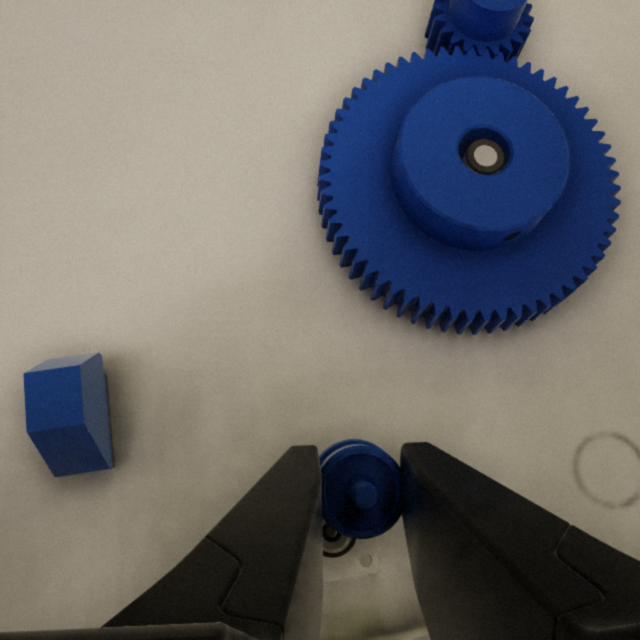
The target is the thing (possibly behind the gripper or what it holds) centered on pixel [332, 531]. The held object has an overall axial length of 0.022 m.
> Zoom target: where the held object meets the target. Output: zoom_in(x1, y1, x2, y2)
zoom_in(290, 370, 500, 580)
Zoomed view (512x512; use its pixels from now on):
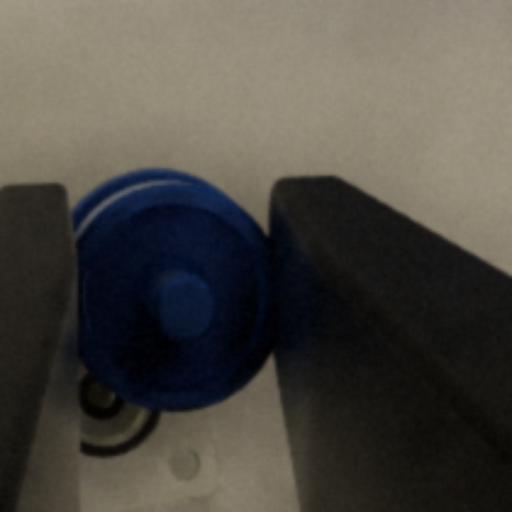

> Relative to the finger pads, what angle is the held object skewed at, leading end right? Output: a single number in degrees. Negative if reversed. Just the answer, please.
0

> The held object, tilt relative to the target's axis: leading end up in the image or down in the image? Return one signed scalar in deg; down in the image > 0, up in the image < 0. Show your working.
Leading end at (154, 276)
20 mm back along its center line: (182, 306)
If it were straight, that would be at (188, 251)
The difference has a component of 54.1 px down in the image
At about 17.73 px/mm, that's 54.1 / 17.73 = 3.1 mm
Its back end leans asin(3.1 / 20) = 9° that way, so its leading end points up in the image
Answer: -9

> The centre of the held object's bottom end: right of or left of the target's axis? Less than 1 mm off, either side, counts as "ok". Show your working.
Leading end at (154, 276), target at (104, 393)
Gap along the axis ≈ 2.7 mm
Pushed straight on, it lands at (150, 278)
Its miss has a component of 47.5 px right
Scale that way ≈ 14.36 px/mm
Offset = 47.5 / 14.36 = 3.3 mm
Answer: right

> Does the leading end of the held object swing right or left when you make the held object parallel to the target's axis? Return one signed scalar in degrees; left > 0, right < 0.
1

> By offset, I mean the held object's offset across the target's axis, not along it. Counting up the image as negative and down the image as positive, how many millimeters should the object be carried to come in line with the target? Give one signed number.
+7.7 mm

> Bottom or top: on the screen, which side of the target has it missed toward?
top
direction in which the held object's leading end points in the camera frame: [-0.04, 0.14, 0.99]
